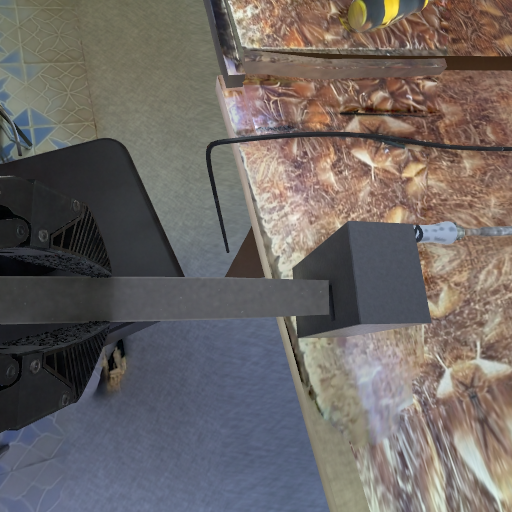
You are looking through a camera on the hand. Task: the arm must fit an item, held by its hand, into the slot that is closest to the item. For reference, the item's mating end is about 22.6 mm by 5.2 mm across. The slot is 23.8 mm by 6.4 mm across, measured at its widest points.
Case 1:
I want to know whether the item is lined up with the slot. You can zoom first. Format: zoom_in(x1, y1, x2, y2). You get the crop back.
zoom_in(160, 200, 360, 400)
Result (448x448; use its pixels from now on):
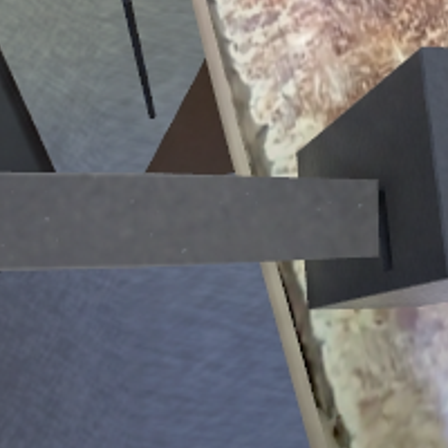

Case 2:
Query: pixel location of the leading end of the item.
(374, 217)

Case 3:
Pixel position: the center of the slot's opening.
(384, 229)

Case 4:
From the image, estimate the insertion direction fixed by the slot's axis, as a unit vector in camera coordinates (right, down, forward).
[0.98, 0.02, 0.21]

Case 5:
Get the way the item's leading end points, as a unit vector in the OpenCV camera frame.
[0.98, 0.01, 0.21]

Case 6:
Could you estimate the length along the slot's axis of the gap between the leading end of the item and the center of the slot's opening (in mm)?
3.1 mm

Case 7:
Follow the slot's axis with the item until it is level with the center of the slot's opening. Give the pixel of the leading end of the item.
(384, 217)

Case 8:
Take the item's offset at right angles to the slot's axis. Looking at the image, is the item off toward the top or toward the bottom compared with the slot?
It's off toward the top of the image.

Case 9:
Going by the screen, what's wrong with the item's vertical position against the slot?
It's high

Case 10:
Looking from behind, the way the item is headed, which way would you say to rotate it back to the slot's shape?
Counterclockwise.

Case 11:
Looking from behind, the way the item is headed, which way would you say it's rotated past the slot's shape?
Clockwise.

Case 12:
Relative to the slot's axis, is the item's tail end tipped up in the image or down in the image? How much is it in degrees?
0°
